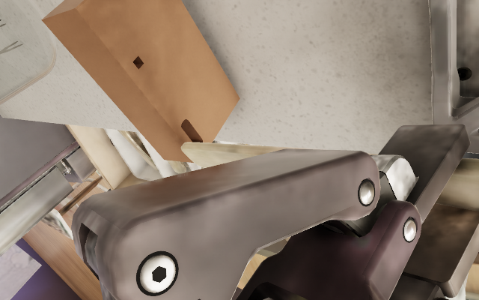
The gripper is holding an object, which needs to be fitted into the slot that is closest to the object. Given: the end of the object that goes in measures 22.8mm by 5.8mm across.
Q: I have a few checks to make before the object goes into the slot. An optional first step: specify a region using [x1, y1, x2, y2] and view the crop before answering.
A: [140, 80, 300, 240]
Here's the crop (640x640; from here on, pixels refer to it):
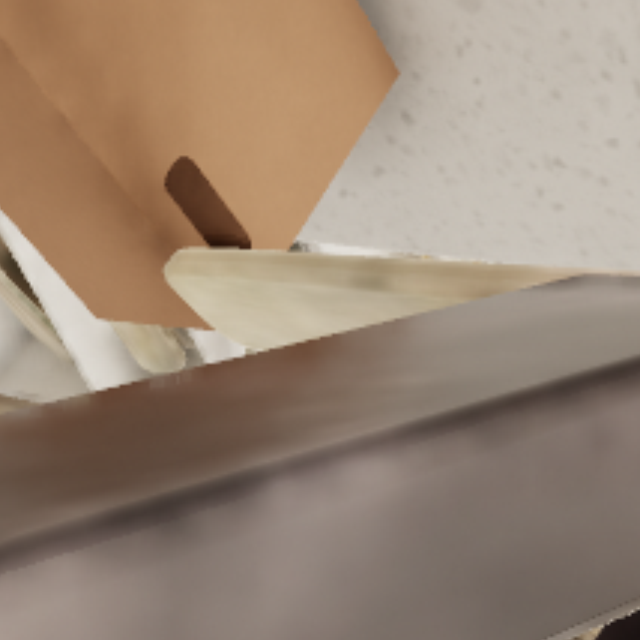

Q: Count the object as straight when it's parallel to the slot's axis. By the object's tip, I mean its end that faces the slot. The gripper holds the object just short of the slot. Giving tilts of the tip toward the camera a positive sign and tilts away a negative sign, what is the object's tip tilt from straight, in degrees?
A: -16°

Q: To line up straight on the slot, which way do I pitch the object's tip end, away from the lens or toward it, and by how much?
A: Toward the lens, 16°

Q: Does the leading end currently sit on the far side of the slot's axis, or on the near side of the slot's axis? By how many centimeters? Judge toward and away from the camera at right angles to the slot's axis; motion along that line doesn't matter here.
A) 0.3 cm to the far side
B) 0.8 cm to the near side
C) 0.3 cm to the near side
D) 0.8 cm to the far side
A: B

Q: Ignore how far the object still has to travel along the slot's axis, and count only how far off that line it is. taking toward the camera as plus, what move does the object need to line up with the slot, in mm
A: -8 mm

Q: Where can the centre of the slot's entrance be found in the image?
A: (209, 214)

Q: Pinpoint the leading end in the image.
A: (197, 296)

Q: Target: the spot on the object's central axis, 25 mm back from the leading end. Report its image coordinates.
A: (271, 304)

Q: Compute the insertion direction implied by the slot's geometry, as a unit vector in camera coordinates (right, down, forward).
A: [-0.78, -0.05, 0.62]

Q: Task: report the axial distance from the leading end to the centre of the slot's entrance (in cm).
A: 0.6 cm

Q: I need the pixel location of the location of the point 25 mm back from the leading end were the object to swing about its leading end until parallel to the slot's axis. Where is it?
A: (305, 304)

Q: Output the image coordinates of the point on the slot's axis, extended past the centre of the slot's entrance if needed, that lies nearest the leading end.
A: (234, 215)

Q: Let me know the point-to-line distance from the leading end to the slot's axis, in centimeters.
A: 1.7 cm
